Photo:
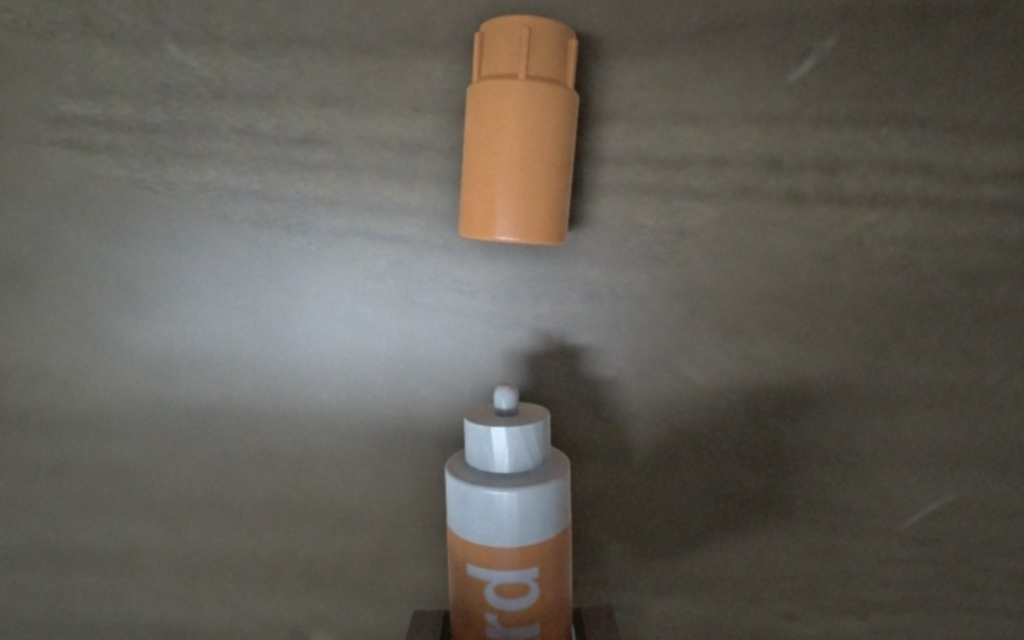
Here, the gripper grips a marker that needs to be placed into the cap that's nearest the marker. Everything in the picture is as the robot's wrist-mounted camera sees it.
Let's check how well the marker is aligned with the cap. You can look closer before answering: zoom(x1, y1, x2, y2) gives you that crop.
zoom(310, 120, 830, 640)
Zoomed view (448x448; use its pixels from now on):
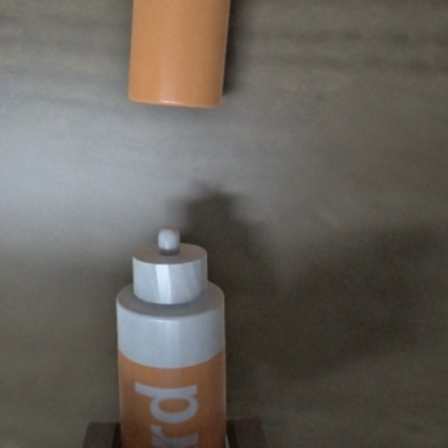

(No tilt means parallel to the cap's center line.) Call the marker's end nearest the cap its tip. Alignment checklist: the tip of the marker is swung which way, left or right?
left

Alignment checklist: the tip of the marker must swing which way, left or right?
right

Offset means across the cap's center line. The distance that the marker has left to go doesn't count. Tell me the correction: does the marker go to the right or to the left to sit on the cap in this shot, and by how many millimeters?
To the left, 0.6 millimeters

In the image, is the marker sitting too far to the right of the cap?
Yes

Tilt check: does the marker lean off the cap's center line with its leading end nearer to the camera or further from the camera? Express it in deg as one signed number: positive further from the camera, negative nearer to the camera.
+8

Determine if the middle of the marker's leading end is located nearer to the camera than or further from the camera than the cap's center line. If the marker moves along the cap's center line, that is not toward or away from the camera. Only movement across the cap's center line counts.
Nearer

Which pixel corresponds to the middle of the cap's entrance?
[174, 102]

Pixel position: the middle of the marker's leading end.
[168, 226]

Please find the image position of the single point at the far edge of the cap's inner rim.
[174, 100]

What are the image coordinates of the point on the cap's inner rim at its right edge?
[213, 105]

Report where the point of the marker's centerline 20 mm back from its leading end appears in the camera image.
[171, 339]

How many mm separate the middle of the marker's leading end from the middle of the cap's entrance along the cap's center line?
20.0 mm

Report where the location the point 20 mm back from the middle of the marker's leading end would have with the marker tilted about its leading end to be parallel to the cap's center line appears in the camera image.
[160, 330]

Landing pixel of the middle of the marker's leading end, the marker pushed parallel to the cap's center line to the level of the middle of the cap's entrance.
[178, 106]
